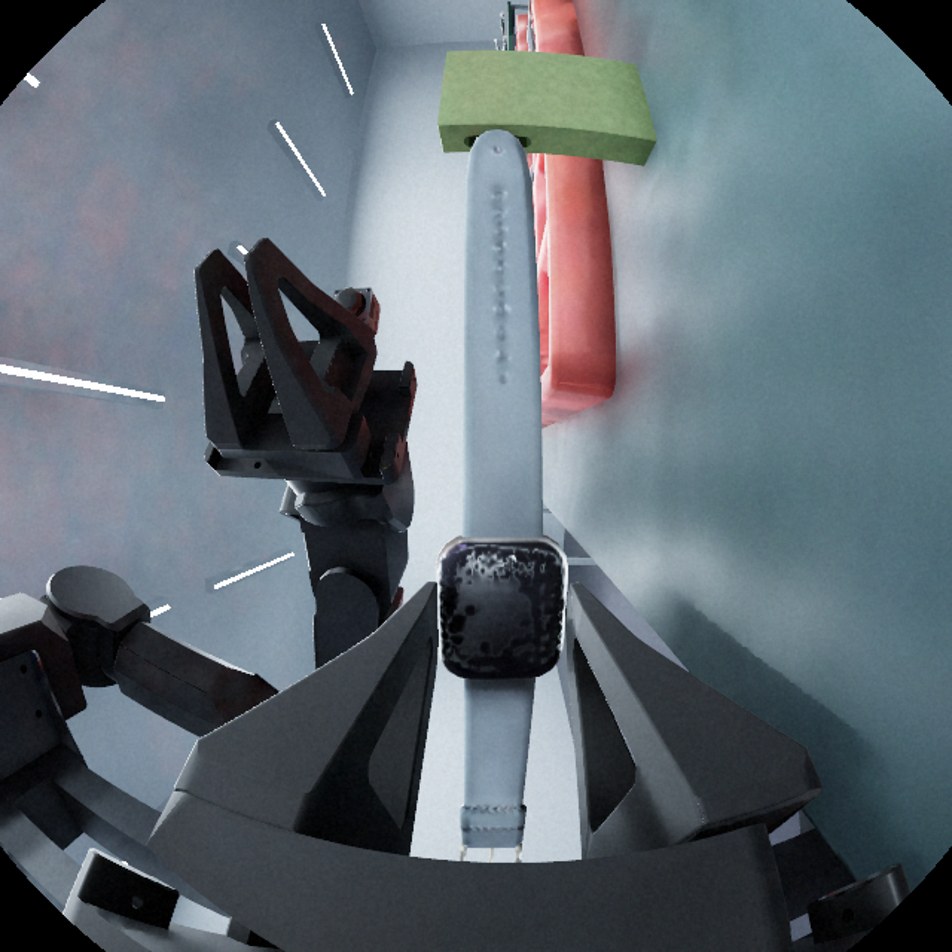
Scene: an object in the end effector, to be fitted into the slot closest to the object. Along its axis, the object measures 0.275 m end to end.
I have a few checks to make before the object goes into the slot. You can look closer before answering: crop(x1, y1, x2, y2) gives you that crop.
crop(340, 60, 580, 300)
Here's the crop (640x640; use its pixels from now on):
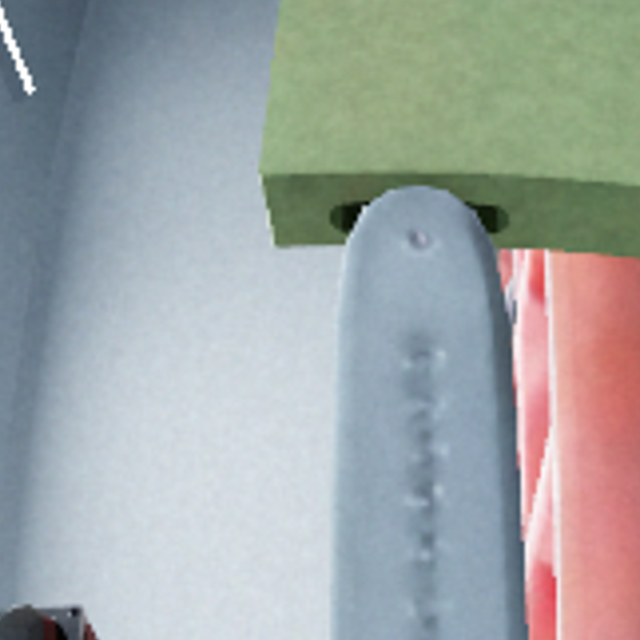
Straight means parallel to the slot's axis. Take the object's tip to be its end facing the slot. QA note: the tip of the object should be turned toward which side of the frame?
Right
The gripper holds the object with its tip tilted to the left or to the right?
The tip is tilted to the left.
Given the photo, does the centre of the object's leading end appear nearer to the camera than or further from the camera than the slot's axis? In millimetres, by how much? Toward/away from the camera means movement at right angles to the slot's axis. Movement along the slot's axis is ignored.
11.2 mm nearer
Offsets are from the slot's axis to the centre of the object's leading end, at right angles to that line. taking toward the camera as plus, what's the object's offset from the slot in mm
+11.2 mm
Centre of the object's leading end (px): (418, 191)
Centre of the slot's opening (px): (419, 216)
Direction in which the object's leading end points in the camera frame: [0.00, -1.00, -0.03]
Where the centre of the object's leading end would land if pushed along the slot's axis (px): (418, 163)
